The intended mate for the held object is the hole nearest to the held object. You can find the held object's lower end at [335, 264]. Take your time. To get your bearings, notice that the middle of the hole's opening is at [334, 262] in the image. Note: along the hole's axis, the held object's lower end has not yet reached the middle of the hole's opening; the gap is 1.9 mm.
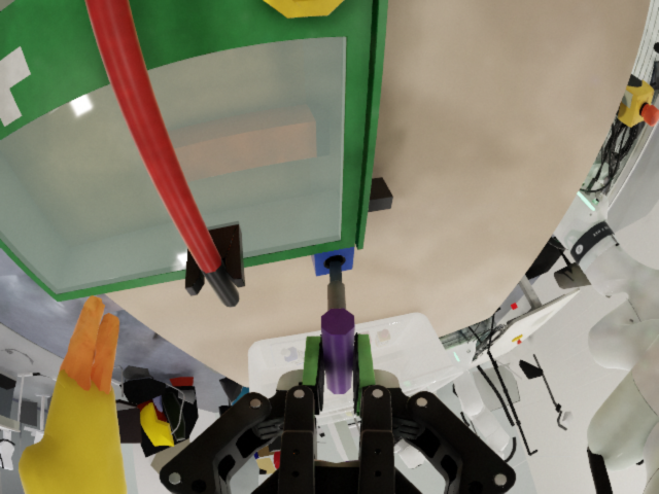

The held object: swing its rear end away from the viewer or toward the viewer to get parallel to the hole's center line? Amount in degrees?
14.5 deg away
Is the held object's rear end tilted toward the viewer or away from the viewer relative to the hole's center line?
toward
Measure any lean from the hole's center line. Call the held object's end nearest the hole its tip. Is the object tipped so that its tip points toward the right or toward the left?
Its tip points toward the right.
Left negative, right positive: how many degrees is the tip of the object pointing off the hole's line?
9.9°
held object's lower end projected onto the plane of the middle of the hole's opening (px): [334, 262]
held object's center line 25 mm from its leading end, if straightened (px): [344, 294]
